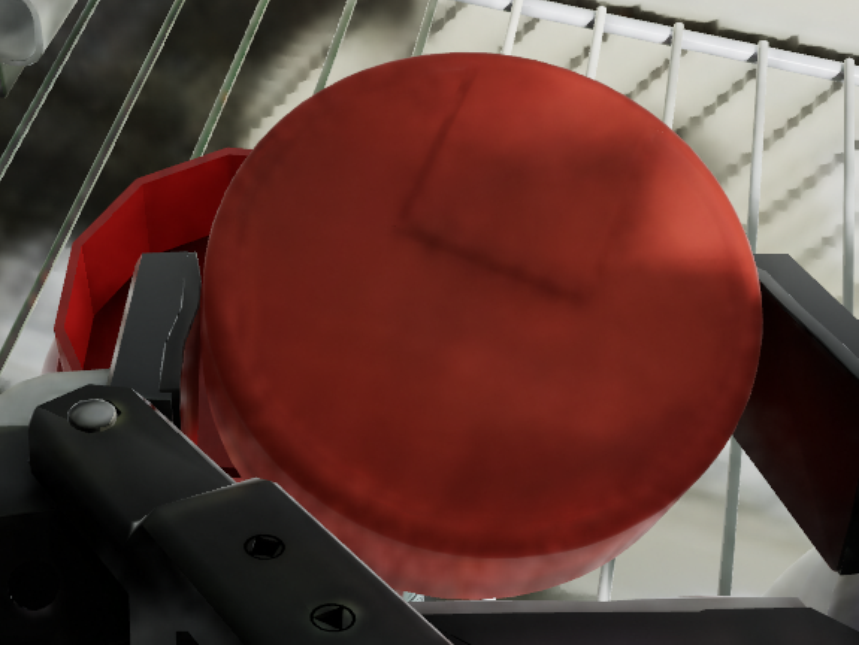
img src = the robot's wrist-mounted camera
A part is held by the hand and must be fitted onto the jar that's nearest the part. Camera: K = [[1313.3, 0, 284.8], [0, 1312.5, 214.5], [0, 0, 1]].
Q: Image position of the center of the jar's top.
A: x=260, y=297
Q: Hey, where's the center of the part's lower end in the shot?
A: x=455, y=347
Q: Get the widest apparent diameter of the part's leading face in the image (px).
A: 509 px
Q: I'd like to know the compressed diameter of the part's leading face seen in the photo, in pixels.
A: 461 px
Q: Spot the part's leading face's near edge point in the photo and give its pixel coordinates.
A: x=432, y=603
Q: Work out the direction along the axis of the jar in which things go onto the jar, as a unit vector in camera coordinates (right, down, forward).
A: [-0.03, 0.62, 0.79]
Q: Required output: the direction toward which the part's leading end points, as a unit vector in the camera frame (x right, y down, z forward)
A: [-0.01, 0.46, 0.89]
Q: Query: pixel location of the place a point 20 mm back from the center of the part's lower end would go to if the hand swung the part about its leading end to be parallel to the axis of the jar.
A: x=478, y=254
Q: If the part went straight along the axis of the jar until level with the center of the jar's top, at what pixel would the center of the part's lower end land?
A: x=444, y=394
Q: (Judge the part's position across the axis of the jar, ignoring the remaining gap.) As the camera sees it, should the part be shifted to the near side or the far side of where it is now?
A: the far side
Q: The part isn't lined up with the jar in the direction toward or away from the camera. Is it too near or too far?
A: Too near
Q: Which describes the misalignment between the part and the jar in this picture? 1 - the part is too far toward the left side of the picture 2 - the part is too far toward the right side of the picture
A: 2
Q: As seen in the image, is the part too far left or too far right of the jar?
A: Too far right
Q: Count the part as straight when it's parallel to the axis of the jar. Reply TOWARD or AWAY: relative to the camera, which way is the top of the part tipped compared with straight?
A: TOWARD
